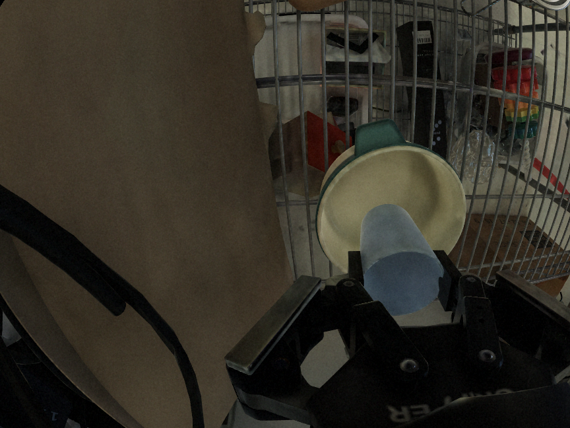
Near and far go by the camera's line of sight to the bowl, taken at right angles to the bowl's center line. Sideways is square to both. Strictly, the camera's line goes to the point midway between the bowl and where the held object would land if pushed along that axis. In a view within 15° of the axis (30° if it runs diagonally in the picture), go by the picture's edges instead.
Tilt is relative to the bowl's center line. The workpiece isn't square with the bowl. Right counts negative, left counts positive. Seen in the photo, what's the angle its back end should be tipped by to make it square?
-5°

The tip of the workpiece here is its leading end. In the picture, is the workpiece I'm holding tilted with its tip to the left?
No

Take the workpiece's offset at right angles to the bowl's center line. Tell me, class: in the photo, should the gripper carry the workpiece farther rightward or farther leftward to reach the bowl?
It should carry it farther rightward.

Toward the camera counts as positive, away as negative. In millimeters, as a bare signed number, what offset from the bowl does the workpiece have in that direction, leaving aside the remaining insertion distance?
9

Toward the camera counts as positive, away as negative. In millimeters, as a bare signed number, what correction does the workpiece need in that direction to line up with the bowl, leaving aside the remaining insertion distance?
-9

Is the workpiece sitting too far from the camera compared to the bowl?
No
